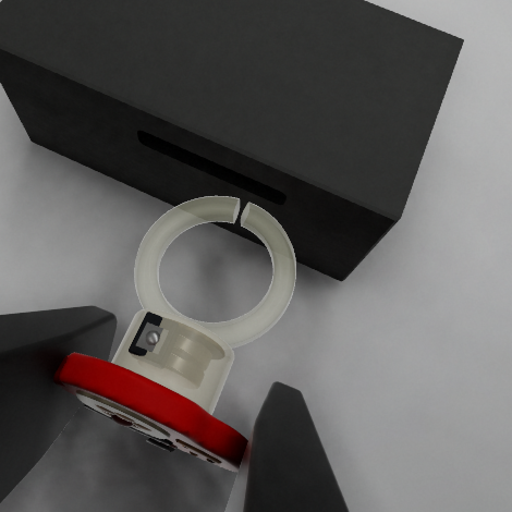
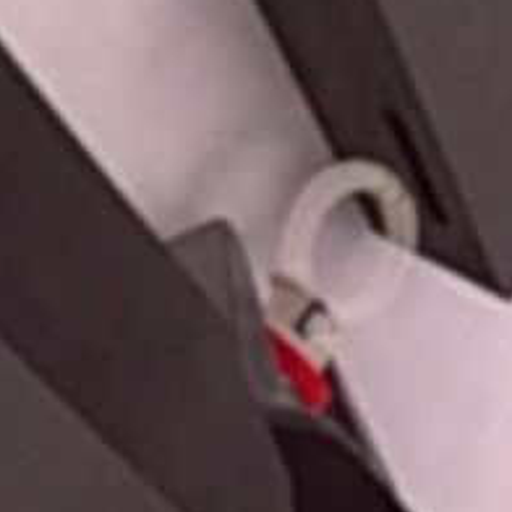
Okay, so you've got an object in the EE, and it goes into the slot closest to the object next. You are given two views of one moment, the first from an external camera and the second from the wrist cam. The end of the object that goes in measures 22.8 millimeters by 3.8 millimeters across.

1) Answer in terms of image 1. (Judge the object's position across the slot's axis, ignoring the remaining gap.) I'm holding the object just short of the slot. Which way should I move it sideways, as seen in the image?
Left.

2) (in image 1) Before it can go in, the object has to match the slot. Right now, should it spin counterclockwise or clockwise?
clockwise

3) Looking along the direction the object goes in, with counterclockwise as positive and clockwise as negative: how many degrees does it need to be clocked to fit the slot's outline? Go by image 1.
-7.9°

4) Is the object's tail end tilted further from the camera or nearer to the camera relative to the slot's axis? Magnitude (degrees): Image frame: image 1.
nearer, 5.1°

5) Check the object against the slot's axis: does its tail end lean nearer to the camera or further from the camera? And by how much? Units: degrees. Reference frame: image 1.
nearer, 5.1°

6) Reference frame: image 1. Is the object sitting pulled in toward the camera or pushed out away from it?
Pushed out away from the camera, 5 mm.
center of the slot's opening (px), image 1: [210, 167]
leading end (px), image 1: [244, 204]
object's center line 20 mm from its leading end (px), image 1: [190, 323]
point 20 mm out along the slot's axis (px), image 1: [144, 292]
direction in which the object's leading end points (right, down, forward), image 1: [0.37, -0.80, 0.47]
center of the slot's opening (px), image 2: [416, 168]
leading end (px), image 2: [397, 185]
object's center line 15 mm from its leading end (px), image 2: [334, 265]
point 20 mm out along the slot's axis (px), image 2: [317, 272]
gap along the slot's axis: 0 mm
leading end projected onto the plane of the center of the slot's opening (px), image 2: [399, 183]
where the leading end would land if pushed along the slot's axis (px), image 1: [245, 201]
